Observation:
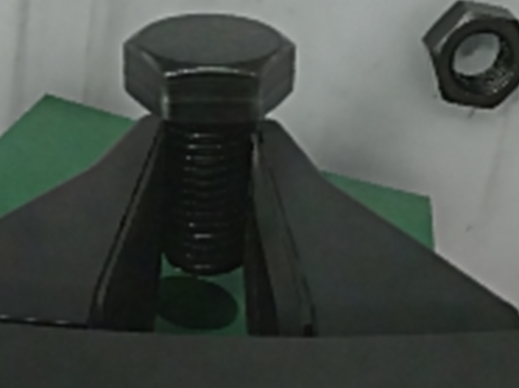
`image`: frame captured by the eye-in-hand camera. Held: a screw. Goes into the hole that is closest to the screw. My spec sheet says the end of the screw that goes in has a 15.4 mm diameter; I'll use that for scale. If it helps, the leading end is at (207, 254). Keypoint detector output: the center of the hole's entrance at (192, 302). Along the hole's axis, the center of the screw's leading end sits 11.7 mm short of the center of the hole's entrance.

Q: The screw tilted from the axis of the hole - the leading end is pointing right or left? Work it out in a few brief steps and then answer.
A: Leading end at (207, 254)
30 mm back along its center line: (211, 95)
If it were straight, that would be at (248, 95)
The difference has a component of 36.1 px left
At about 6.4 px/mm, that's 36.1 / 6.4 = 5.6 mm
Its rear end leans asin(5.6 / 30) = 11° that way, so its leading end points right
=> Right

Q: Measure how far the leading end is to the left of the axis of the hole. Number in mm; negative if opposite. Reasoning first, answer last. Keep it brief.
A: Leading end at (207, 254), hole at (192, 302)
Gap along the axis ≈ 11.7 mm
Pushed straight in, it lands at (193, 309)
Its miss has a component of 2.6 px right
Scale that way ≈ 5.72 px/mm
Offset = 2.6 / 5.72 = 0.5 mm
=> -0.5

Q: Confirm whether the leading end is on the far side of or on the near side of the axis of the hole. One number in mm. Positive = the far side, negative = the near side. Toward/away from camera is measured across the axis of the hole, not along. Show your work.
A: Leading end at (207, 254), hole at (192, 302)
Gap along the axis ≈ 11.7 mm
Pushed straight in, it lands at (193, 309)
Its miss has a component of 7.1 px to the near side
Scale that way ≈ 3.13 px/mm
Offset = 7.1 / 3.13 = 2.3 mm
=> -2.3

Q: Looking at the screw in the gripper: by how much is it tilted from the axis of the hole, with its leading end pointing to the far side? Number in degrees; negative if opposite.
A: 4
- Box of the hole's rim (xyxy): [145, 275, 238, 330]
